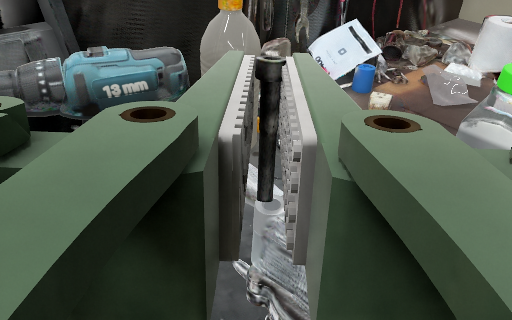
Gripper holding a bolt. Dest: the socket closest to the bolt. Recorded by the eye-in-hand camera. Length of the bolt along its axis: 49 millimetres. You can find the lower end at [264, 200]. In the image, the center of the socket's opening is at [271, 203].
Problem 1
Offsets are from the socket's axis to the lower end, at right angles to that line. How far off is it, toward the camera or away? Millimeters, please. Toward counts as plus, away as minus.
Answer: +2.9 mm
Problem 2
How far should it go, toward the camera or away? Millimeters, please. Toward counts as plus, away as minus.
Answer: -2.9 mm
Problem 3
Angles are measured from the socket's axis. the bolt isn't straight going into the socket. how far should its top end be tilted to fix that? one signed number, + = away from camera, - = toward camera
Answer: -4°
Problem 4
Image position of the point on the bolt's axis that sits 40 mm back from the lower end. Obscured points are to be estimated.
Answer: [270, 89]
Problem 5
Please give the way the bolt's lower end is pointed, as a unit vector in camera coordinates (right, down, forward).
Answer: [-0.03, 0.86, 0.51]
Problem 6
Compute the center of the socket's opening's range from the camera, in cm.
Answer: 14.6 cm
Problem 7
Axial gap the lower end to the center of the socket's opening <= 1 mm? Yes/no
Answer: No
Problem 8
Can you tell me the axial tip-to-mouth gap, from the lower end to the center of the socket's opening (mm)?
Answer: 3.6 mm
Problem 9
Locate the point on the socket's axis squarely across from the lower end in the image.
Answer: [272, 195]
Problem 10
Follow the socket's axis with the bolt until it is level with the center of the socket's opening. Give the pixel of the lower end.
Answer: [264, 208]
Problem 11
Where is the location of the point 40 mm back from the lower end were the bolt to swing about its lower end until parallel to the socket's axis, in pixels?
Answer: [272, 92]
